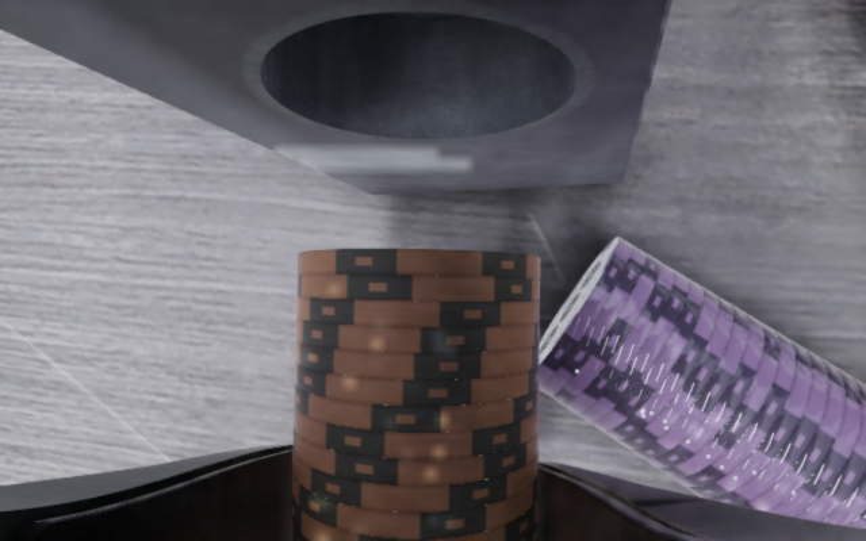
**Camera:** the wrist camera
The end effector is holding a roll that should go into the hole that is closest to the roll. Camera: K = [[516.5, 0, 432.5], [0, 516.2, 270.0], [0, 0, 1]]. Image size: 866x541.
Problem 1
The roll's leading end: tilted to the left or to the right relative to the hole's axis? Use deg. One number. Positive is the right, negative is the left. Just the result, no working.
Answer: 0
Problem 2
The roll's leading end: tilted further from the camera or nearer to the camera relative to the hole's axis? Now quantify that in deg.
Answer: nearer, 1°
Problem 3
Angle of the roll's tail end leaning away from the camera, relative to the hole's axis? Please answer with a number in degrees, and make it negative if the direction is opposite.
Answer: 1
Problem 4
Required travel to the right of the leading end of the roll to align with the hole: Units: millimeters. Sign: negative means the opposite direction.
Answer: -0.4
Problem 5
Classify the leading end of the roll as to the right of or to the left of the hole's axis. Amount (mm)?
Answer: right, 0.4 mm
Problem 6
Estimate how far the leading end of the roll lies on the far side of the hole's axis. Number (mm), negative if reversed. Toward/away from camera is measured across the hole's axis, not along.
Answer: 13.6
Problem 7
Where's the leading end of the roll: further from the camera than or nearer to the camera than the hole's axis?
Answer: further
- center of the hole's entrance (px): (419, 94)
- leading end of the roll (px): (419, 256)
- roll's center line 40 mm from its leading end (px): (414, 501)
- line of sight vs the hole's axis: 69°
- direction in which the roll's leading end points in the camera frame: [0.02, -1.00, 0.03]
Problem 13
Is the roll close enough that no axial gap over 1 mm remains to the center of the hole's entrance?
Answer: no
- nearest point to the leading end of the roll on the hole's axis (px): (417, 250)
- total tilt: 1°
